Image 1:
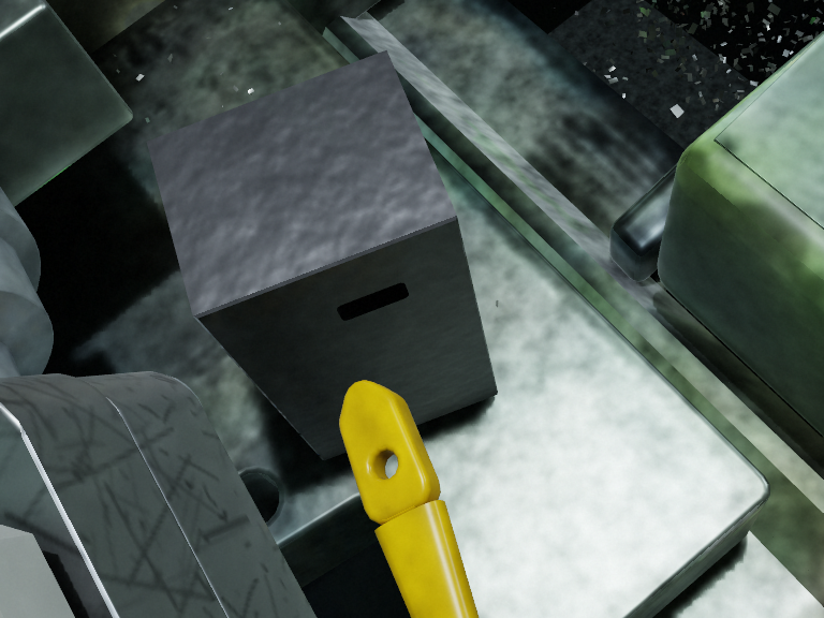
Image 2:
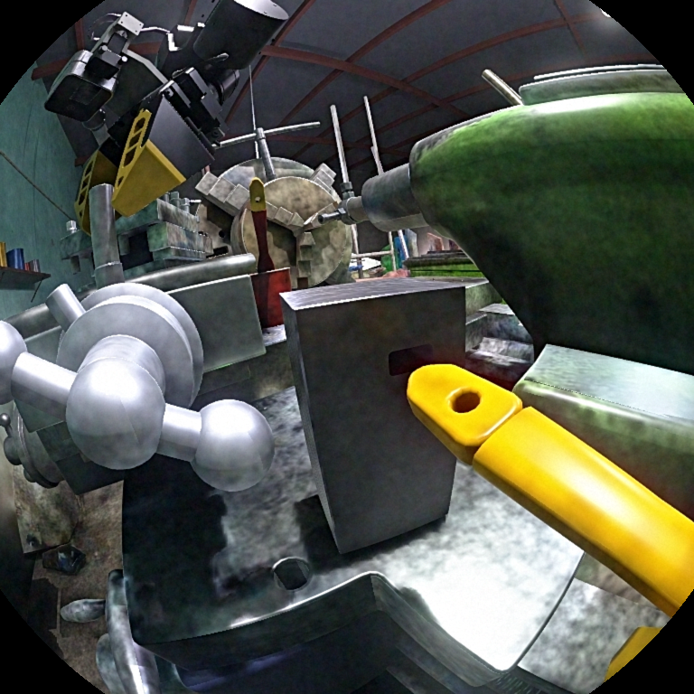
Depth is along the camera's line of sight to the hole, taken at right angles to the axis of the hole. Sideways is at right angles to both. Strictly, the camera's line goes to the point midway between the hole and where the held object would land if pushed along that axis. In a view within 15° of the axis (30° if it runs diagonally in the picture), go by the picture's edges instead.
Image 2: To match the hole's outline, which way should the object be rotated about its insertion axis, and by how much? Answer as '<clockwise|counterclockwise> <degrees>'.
clockwise 19
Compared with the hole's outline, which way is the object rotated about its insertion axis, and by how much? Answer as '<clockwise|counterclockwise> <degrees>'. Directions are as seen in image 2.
counterclockwise 19
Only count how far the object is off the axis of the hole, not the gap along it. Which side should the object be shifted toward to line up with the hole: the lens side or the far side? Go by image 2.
the far side
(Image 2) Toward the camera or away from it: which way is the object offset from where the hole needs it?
Toward
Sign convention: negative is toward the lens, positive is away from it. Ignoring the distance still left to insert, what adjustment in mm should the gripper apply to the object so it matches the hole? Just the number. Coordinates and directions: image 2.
6.9
